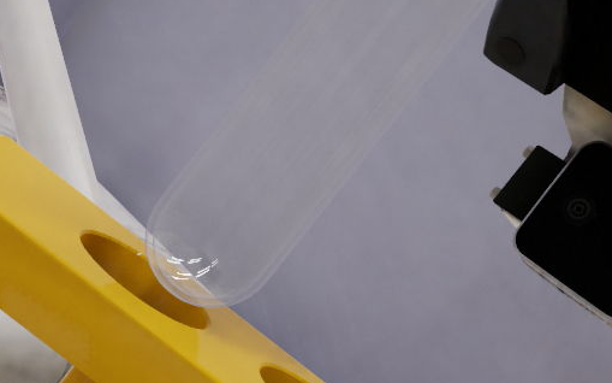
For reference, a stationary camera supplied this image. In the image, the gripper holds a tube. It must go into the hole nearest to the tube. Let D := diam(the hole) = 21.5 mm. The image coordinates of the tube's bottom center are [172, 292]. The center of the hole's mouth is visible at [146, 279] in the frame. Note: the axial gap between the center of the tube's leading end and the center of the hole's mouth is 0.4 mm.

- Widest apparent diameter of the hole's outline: 154 px
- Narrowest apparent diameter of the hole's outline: 37 px
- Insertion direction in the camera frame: [-0.62, 0.78, 0.08]
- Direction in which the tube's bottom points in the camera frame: [-0.62, 0.78, 0.07]
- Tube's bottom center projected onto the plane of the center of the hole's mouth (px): [171, 294]
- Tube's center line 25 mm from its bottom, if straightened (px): [277, 157]
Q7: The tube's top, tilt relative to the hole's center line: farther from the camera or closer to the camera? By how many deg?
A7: 0 degrees
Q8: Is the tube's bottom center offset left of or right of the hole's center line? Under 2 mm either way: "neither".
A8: Right
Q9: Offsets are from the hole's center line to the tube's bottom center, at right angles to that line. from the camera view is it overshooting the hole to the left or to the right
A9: to the right
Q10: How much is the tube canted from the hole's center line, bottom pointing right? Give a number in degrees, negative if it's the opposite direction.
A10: 0
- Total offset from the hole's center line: 4.3 mm
